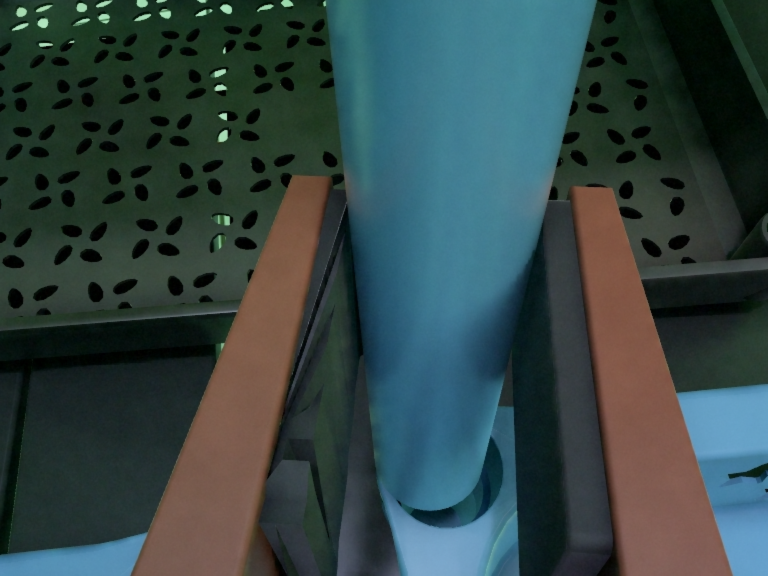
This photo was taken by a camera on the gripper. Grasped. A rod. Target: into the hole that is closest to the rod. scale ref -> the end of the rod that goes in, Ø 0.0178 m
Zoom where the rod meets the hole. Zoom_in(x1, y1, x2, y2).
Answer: zoom_in(210, 156, 630, 576)
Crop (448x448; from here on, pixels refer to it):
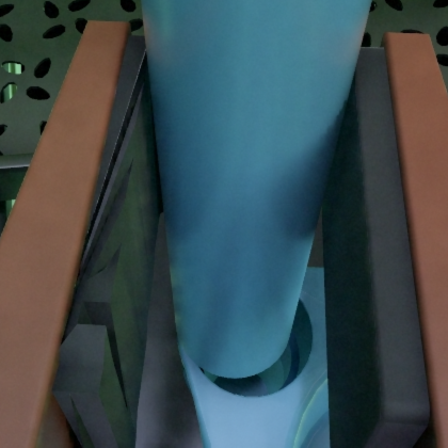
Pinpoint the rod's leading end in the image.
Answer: (232, 326)
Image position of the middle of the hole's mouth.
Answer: (250, 331)
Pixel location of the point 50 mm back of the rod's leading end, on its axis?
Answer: (247, 102)
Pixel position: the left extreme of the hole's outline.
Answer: (188, 332)
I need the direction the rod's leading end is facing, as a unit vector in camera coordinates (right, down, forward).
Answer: [0.02, 0.65, 0.76]
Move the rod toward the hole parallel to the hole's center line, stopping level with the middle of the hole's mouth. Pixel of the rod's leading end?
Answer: (232, 330)
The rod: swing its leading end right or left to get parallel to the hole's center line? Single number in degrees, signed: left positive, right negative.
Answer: -1.0
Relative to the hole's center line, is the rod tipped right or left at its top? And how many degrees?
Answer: Right, 1.0°
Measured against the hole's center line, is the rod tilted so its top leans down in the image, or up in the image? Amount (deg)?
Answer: Up, 12.1°
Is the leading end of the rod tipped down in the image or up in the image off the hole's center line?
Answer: Down
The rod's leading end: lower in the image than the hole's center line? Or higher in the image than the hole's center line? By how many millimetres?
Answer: Higher, 0.2 mm
